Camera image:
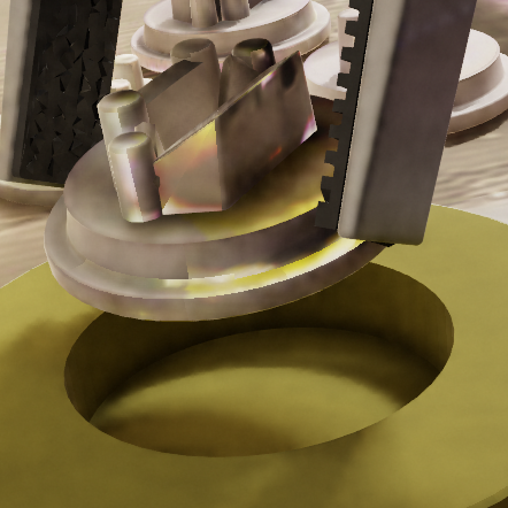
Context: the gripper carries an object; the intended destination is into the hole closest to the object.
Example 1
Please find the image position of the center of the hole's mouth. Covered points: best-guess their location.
(256,344)
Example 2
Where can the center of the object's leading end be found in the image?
(228,219)
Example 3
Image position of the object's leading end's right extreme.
(410,184)
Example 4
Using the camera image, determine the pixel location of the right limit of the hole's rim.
(450,315)
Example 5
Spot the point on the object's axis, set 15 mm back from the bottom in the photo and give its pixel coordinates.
(213,146)
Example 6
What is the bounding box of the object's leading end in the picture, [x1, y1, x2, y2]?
[49, 133, 413, 324]
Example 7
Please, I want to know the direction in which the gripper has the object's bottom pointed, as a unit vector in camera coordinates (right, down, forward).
[0.18, 0.80, 0.58]
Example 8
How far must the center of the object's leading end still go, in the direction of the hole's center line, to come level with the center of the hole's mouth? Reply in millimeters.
19.6 mm
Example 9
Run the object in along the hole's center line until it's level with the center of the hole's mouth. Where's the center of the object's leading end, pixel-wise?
(242,313)
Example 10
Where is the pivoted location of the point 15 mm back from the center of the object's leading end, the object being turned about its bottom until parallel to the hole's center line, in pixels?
(217,143)
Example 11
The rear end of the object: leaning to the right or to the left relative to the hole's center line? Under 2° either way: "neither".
left
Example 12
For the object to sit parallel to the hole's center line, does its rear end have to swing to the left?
no
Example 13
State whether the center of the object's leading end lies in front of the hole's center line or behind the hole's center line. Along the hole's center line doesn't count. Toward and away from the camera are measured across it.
behind
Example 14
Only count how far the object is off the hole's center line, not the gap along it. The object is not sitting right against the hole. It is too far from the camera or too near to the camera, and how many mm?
Too far from the camera, by 12.5 mm.
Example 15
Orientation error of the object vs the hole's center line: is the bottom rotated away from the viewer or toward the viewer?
away
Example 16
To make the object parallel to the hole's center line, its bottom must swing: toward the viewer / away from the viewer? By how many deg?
4° toward
